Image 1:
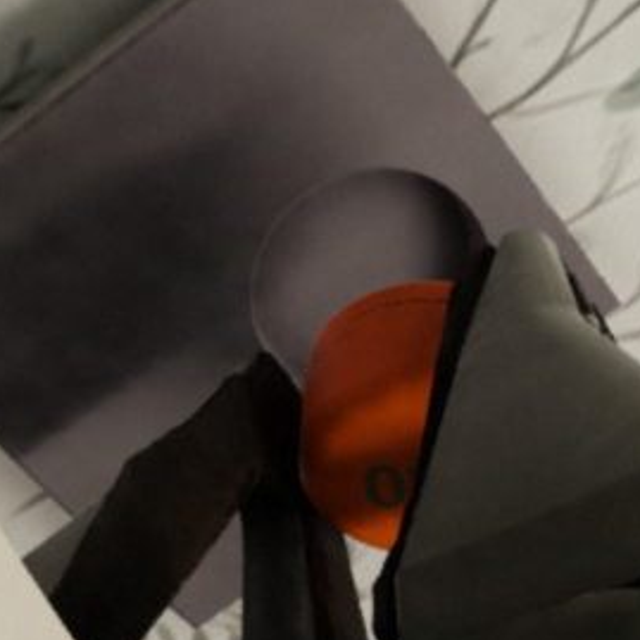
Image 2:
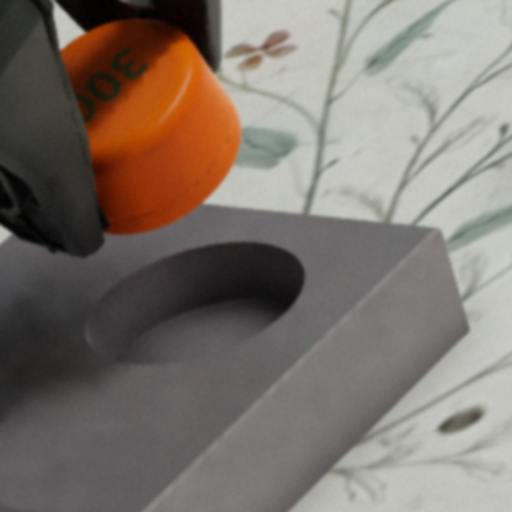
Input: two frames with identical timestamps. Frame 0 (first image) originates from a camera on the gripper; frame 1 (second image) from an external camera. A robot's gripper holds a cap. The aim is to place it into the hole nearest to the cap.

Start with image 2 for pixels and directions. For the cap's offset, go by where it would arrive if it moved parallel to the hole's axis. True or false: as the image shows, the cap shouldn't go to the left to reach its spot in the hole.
False

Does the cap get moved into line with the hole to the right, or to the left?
left

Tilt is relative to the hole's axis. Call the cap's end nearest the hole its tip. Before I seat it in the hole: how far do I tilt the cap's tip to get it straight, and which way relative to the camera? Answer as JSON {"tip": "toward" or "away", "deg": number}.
{"tip": "toward", "deg": 18}

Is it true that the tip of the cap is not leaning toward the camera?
Yes

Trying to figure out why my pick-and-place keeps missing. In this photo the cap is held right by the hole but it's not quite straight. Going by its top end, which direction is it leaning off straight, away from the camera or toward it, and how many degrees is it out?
Toward the camera, 18°

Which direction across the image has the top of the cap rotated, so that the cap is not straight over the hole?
Left

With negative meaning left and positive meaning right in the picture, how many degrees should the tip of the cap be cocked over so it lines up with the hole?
-12°

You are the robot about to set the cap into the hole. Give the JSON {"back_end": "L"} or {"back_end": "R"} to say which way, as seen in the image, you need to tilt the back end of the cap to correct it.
{"back_end": "R"}

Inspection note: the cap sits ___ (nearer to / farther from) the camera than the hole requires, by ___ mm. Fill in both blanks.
Nearer to, 2.1 mm

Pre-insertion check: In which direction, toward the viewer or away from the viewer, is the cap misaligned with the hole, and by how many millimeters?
Toward the viewer, 2.1 mm
